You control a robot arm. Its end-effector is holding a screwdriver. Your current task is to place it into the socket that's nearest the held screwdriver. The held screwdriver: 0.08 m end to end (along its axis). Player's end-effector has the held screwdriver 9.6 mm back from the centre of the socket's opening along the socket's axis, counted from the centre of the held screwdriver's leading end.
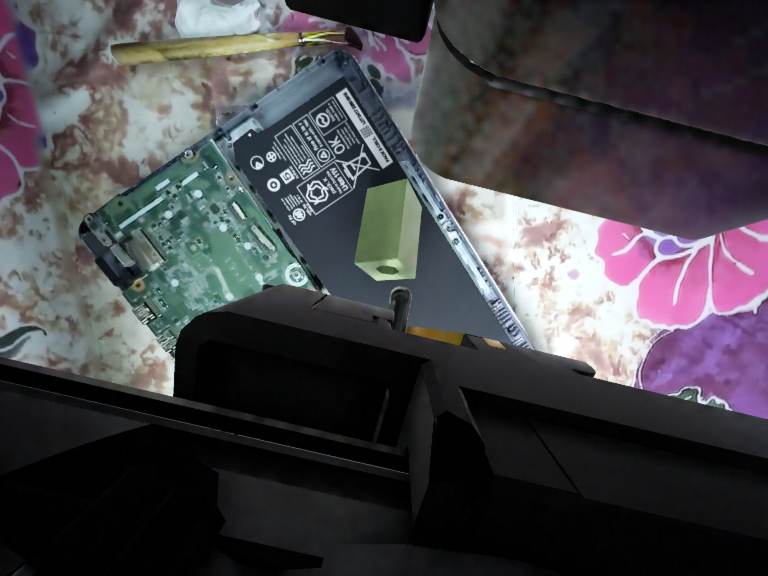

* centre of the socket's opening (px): (387, 270)
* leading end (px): (402, 289)
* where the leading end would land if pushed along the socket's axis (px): (404, 270)
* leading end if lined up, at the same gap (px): (385, 288)
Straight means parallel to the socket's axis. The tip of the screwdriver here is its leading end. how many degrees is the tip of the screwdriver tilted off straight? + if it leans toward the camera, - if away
-5.6°
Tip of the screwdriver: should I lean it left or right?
Left.
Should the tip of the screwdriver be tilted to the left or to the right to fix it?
The tip should be tilted to the left.
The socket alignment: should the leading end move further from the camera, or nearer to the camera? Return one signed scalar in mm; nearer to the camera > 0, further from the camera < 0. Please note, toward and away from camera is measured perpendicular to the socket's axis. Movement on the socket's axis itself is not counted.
-2
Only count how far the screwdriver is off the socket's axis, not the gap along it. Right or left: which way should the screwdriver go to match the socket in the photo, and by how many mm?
Left, 8 mm
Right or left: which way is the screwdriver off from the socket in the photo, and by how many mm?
Right, 8 mm
